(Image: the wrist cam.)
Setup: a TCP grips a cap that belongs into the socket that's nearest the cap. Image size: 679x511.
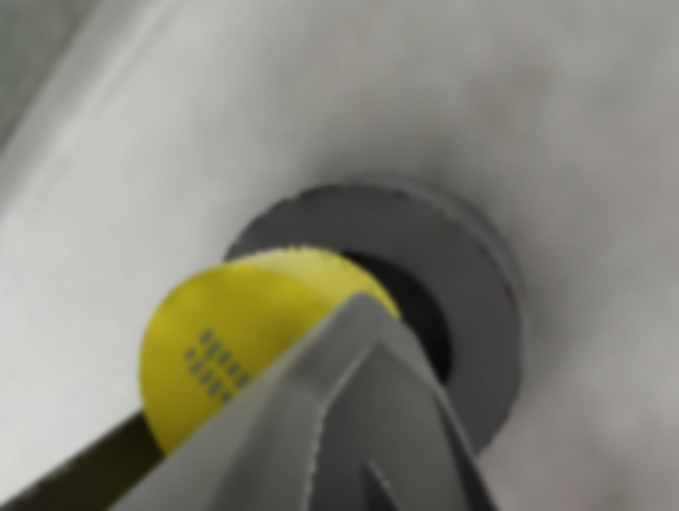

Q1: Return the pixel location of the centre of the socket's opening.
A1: (351, 349)
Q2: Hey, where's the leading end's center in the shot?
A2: (303, 358)
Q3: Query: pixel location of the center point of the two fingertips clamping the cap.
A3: (263, 374)
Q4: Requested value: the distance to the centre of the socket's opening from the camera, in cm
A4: 12.7 cm
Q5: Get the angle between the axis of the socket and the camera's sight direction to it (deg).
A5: 25°
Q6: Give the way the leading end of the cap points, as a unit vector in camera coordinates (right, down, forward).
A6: [0.44, -0.22, 0.87]
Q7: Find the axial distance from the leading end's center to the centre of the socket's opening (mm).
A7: 24.5 mm
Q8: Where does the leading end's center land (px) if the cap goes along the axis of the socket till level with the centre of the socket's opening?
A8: (350, 310)
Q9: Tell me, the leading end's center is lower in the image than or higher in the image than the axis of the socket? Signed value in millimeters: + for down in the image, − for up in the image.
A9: -7.1
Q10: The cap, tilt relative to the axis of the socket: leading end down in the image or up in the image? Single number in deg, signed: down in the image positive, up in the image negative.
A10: 5
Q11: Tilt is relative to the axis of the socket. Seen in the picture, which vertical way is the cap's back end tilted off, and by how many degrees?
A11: Up, 5°
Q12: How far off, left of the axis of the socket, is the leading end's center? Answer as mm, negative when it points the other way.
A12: 0.6
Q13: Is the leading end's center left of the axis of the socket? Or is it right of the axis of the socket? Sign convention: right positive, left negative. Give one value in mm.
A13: -0.6
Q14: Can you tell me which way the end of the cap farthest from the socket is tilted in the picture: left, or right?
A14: Left
